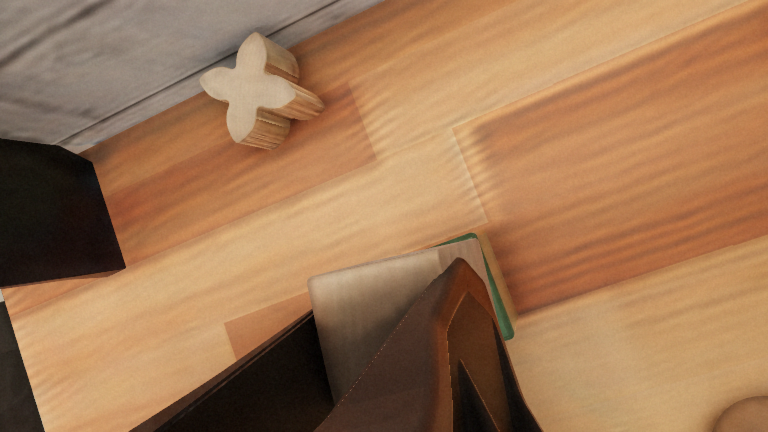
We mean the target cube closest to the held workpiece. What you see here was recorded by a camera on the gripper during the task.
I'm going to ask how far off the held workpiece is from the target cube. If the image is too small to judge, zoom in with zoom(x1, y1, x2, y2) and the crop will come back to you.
zoom(300, 140, 570, 410)
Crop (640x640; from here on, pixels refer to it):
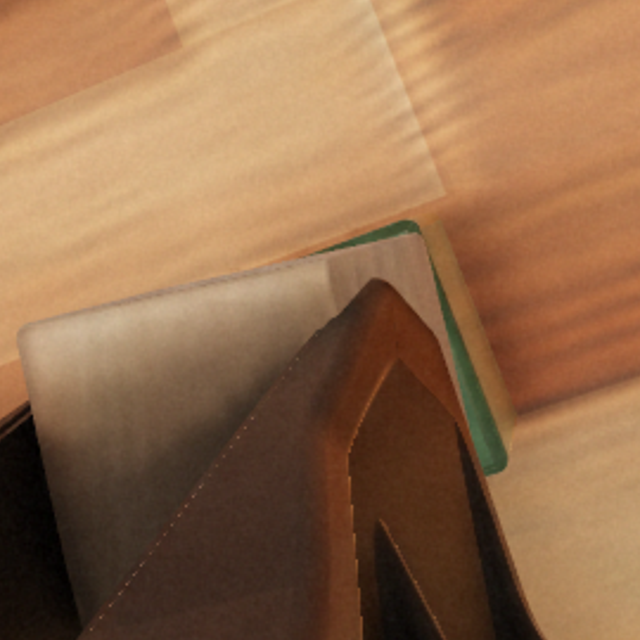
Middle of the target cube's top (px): [341, 384]
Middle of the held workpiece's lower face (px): [318, 401]
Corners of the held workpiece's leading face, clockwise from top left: [160, 288], [423, 230], [494, 526], [221, 559]
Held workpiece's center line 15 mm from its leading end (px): [264, 432]
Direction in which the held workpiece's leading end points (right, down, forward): [0.42, -0.04, 0.91]
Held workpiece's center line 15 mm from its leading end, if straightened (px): [290, 430]
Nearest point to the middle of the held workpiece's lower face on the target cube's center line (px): [321, 405]
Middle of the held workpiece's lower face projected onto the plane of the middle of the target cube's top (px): [339, 380]
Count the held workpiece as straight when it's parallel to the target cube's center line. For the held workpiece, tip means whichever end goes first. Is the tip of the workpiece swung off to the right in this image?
Yes.
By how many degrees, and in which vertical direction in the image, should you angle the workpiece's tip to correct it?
2° down
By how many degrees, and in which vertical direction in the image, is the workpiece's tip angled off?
2° up
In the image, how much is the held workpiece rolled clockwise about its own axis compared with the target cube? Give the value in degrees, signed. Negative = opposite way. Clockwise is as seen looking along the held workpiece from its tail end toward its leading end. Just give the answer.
+8
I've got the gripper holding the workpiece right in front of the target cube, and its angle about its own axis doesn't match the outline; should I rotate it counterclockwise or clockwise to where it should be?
Rotate it 8° counterclockwise.
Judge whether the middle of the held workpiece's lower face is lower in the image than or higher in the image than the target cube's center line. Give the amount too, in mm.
0 mm
